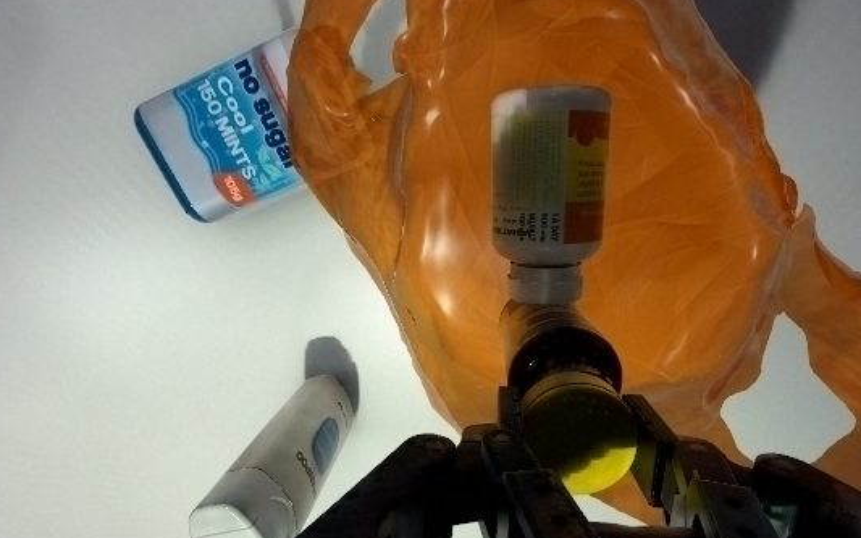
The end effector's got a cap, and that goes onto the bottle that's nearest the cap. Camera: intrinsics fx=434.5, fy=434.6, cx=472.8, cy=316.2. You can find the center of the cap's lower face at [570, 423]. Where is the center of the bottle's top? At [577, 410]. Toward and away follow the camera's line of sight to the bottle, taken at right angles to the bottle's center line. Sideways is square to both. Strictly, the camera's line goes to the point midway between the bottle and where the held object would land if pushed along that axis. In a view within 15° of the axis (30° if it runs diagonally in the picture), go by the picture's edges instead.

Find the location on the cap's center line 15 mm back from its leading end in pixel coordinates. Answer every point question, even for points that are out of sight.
[578, 445]
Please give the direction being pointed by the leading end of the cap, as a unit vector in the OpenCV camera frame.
[0.03, -0.25, 0.97]
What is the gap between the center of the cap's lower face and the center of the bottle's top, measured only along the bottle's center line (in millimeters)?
9.4 mm
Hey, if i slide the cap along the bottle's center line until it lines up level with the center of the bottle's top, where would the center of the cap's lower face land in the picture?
[565, 410]
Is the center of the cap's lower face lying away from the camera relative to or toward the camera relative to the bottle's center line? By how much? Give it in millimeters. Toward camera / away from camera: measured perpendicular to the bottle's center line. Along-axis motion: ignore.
Toward, 2.0 mm
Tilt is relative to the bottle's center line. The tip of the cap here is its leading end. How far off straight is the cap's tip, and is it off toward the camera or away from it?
3.1°, away from the camera
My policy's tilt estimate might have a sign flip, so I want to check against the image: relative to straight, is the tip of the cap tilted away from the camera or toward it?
The tip is tilted away from the camera.
